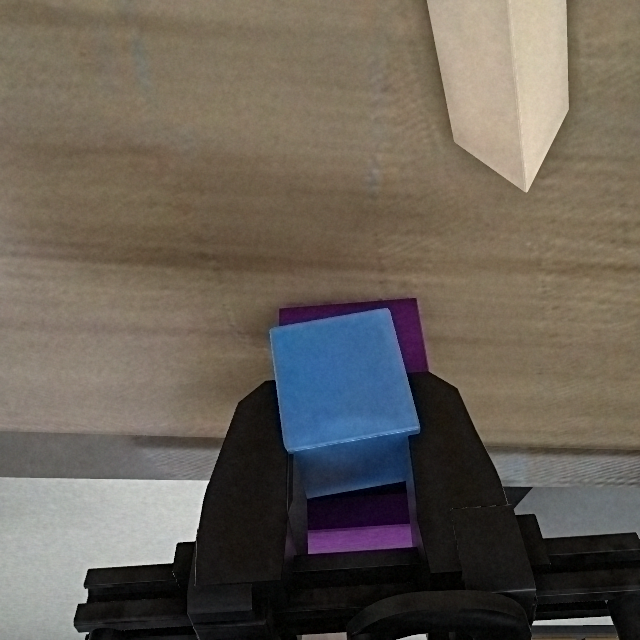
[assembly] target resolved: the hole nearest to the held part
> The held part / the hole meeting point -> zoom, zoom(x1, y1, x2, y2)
zoom(160, 320, 430, 590)
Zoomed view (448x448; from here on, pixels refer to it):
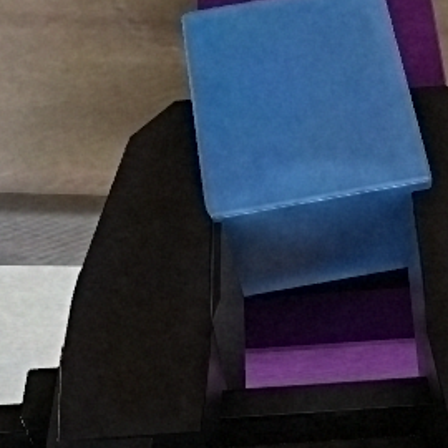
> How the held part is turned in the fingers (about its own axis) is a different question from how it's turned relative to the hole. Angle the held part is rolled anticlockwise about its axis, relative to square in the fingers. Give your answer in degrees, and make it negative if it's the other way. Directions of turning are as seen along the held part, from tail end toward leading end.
+6
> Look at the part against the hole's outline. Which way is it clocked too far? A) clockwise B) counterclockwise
B
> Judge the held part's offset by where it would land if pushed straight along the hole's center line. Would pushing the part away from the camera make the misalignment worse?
No
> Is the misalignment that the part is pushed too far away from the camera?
No
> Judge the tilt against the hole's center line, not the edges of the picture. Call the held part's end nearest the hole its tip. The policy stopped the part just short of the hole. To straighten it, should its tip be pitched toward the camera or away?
Its tip should be pitched toward the camera.
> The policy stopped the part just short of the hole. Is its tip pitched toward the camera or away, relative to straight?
Its tip is pitched away from the camera.
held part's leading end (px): (311, 185)
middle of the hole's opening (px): (330, 199)
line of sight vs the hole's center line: 28°
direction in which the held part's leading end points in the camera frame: [0.09, 0.56, 0.82]
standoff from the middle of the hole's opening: 11.6 mm
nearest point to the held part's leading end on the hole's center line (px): (328, 162)
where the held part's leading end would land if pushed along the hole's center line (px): (314, 221)
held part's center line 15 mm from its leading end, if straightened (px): (306, 131)
